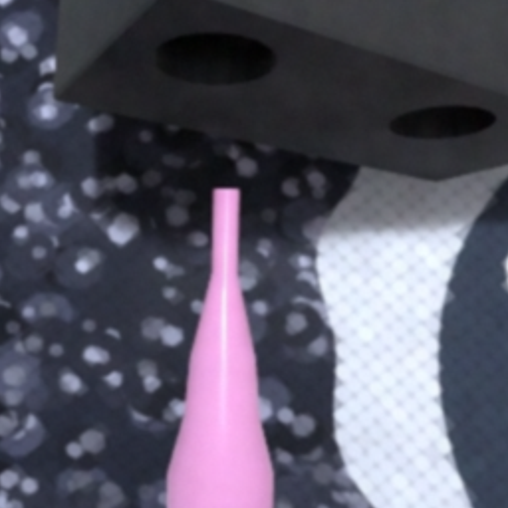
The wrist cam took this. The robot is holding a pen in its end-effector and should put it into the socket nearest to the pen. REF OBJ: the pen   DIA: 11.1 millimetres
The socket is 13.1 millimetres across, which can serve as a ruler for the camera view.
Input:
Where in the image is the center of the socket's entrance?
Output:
[214, 61]
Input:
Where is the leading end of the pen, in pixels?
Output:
[226, 190]
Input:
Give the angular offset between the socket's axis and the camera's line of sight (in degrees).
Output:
66
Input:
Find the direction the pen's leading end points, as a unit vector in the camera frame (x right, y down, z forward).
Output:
[0.02, -1.00, 0.05]
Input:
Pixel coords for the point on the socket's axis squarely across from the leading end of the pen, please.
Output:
[210, 182]
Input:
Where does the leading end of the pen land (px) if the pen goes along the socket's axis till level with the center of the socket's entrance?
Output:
[230, 73]
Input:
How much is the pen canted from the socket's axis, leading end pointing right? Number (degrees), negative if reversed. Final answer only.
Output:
-1
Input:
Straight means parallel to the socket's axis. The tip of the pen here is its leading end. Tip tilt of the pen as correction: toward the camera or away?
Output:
As correction, the tip should be tilted 6° away from the camera.
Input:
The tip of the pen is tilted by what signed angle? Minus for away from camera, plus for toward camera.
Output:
+6°
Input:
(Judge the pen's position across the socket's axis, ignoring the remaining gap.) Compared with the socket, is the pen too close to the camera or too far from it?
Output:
Too far
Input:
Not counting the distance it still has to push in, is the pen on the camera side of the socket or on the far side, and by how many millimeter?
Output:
On the far side, 3 mm.
